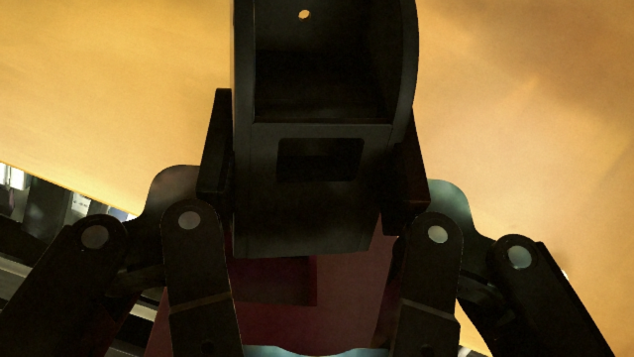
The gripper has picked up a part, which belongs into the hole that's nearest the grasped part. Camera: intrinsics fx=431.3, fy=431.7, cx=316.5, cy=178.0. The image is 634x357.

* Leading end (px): [293, 207]
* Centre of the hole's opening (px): [262, 254]
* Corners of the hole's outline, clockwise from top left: [215, 210], [316, 219], [317, 307], [195, 298]
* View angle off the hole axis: 39.4 degrees
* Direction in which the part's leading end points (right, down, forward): [-0.13, 0.76, 0.64]
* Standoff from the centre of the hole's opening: 33.7 mm
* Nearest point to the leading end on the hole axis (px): [267, 196]
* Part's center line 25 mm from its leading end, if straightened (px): [301, 153]
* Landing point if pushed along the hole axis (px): [285, 265]
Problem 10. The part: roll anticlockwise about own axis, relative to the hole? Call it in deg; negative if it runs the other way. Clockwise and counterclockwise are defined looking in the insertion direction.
9.5
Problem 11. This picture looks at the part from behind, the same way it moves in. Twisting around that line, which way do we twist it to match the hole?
Clockwise.
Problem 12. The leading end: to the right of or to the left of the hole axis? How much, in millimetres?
10.1 mm right
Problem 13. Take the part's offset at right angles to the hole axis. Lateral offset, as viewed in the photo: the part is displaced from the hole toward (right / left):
Right
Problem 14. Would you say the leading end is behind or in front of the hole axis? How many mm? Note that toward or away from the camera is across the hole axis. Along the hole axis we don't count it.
4.6 mm in front
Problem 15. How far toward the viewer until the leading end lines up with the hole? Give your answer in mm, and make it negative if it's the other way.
-4.6
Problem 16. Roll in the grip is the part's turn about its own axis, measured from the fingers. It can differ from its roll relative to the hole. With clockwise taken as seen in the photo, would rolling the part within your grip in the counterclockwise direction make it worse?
Yes
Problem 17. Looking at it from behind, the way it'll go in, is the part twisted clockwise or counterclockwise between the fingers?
counterclockwise
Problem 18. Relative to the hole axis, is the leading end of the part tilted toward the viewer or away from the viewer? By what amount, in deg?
0.1 degrees away
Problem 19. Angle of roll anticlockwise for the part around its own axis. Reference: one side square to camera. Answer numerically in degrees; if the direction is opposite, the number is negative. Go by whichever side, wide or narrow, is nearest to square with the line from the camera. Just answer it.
13.0
